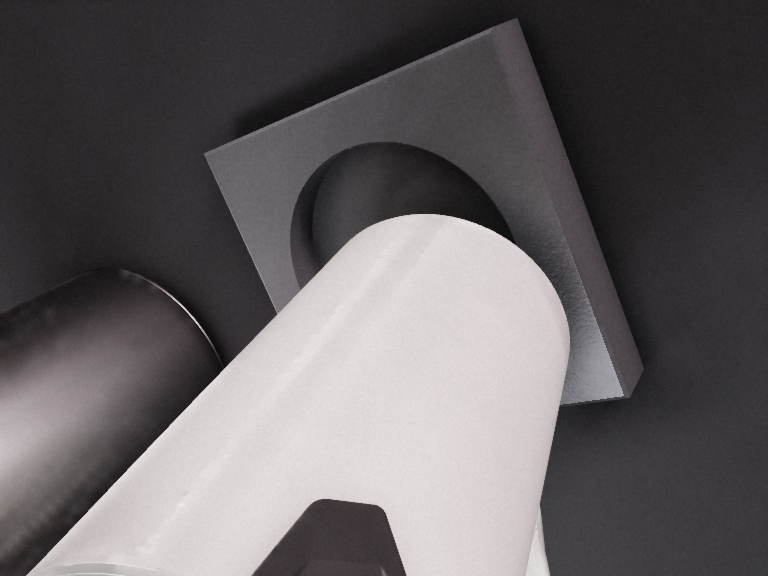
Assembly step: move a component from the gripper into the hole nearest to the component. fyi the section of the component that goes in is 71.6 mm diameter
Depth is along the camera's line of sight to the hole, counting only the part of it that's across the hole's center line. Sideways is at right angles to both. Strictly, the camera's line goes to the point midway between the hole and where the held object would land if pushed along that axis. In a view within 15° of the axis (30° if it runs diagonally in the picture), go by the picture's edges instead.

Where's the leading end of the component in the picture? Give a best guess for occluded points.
(444, 322)

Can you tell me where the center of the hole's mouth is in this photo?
(398, 269)

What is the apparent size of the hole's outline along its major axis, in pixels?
260 px

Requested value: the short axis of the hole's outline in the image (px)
211 px

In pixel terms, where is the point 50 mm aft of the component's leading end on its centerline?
(381, 441)

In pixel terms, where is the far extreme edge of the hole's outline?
(329, 336)

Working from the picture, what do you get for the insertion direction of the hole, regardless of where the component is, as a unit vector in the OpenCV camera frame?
[0.47, -0.39, 0.79]

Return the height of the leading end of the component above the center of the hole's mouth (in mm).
9 mm

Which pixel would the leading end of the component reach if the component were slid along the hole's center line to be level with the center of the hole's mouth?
(457, 309)

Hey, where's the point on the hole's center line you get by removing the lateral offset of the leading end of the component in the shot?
(385, 280)

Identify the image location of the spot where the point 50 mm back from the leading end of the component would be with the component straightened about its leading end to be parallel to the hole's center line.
(355, 412)

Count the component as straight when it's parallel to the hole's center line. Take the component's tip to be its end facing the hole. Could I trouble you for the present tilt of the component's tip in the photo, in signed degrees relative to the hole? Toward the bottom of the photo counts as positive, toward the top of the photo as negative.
-11°

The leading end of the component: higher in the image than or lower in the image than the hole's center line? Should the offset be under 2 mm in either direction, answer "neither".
Lower

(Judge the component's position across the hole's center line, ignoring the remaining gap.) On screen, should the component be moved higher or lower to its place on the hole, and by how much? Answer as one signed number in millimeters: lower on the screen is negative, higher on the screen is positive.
+20 mm

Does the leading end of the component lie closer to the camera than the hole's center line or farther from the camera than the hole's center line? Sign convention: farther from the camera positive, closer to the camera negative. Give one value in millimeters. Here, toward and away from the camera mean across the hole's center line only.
-6
